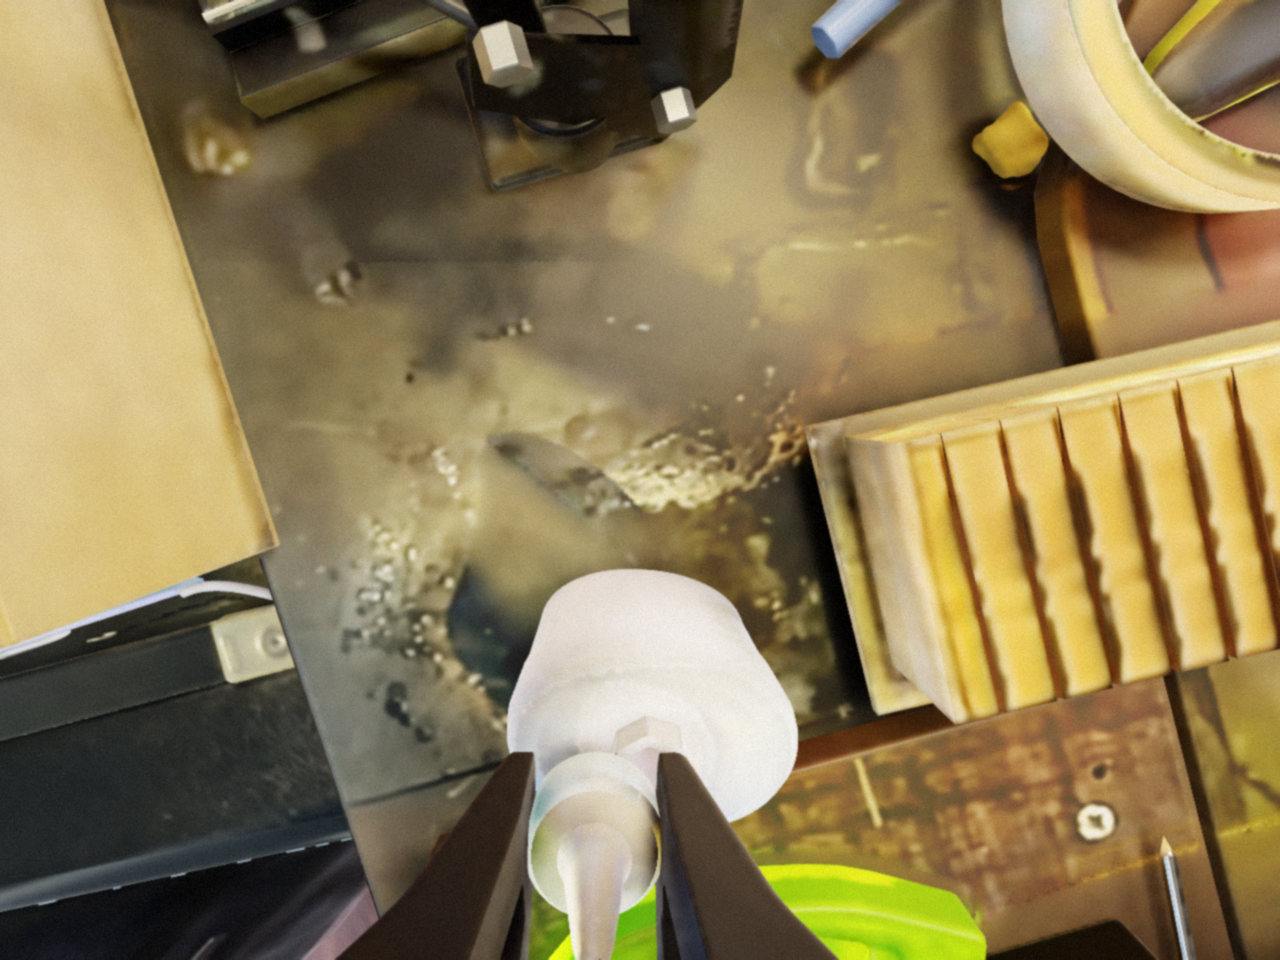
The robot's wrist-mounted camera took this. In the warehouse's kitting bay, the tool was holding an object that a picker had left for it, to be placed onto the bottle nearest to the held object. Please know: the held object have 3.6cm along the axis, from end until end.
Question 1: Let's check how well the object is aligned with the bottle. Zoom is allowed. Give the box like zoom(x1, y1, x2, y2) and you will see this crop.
zoom(480, 590, 850, 960)
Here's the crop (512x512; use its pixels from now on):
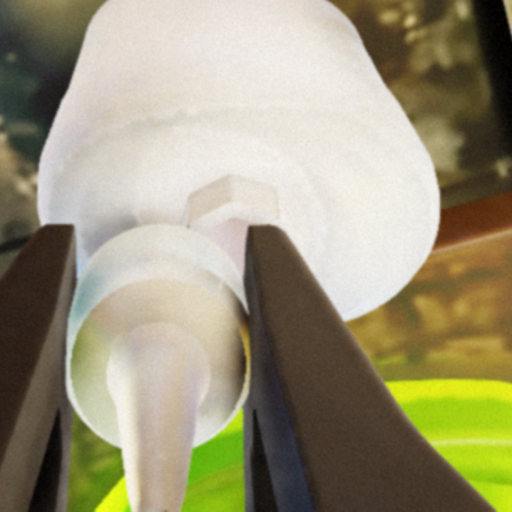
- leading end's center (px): [159, 313]
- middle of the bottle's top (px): [237, 264]
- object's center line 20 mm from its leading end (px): [157, 414]
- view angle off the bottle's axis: 24 degrees
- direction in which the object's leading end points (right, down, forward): [-0.04, 0.02, 1.00]
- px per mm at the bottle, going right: 10.4

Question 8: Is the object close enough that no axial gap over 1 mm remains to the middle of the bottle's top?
no
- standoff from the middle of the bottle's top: 5.7 mm
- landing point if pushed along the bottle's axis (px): [162, 286]

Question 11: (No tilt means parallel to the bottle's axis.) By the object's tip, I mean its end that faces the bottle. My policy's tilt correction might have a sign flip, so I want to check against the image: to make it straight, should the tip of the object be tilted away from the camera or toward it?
The tip should be tilted toward the camera.

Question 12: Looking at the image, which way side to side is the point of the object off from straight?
Left

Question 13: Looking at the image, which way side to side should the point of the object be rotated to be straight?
Right

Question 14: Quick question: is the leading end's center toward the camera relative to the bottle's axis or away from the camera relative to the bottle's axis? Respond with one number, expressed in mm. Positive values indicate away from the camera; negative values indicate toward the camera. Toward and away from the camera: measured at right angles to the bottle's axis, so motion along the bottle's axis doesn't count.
+2.3
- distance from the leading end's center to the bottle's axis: 7.6 mm
